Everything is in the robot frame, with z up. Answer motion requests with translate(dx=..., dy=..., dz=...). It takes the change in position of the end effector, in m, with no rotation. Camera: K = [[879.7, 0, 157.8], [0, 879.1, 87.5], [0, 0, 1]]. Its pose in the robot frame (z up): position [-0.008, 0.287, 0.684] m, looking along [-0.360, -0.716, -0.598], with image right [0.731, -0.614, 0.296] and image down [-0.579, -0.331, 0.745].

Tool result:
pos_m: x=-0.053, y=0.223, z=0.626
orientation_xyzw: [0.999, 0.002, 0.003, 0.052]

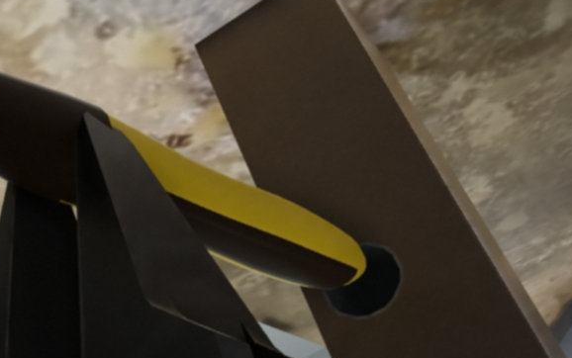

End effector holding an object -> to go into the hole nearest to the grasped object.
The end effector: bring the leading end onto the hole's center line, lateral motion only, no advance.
translate(dx=0.000, dy=0.000, dz=0.000)
